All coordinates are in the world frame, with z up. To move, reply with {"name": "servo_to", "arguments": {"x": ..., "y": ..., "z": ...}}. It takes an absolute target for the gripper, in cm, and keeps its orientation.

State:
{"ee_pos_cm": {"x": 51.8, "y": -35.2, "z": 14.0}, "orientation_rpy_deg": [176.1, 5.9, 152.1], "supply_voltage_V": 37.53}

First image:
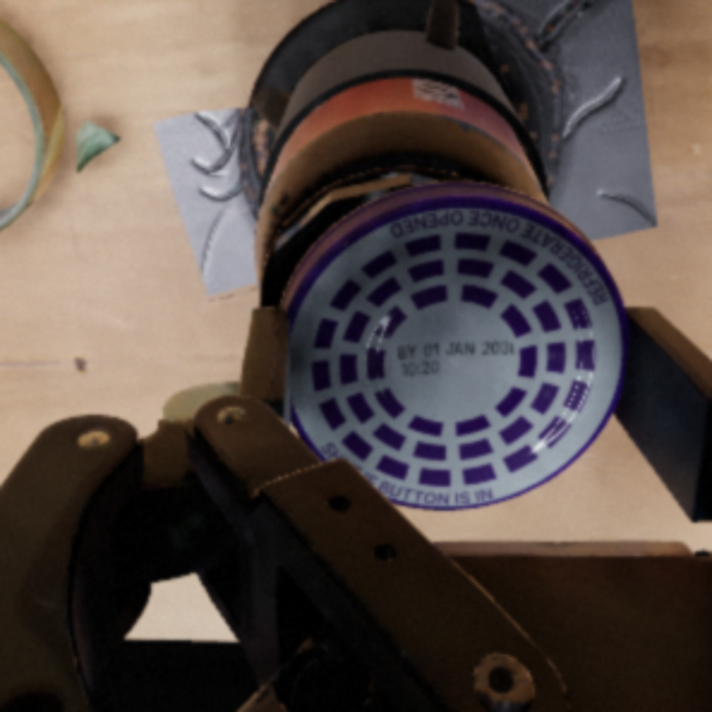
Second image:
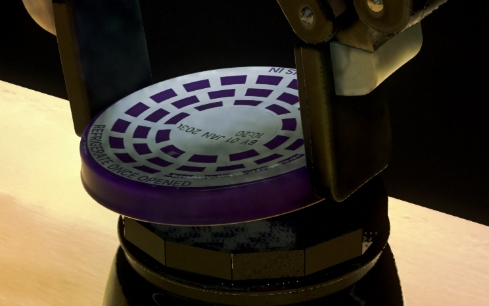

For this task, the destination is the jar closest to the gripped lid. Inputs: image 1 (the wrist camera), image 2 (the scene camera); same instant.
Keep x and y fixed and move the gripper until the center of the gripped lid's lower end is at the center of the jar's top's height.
{"name": "servo_to", "arguments": {"x": 51.8, "y": -35.2, "z": 13.5}}
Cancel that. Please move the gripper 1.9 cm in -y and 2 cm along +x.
{"name": "servo_to", "arguments": {"x": 53.8, "y": -37.1, "z": 14.0}}
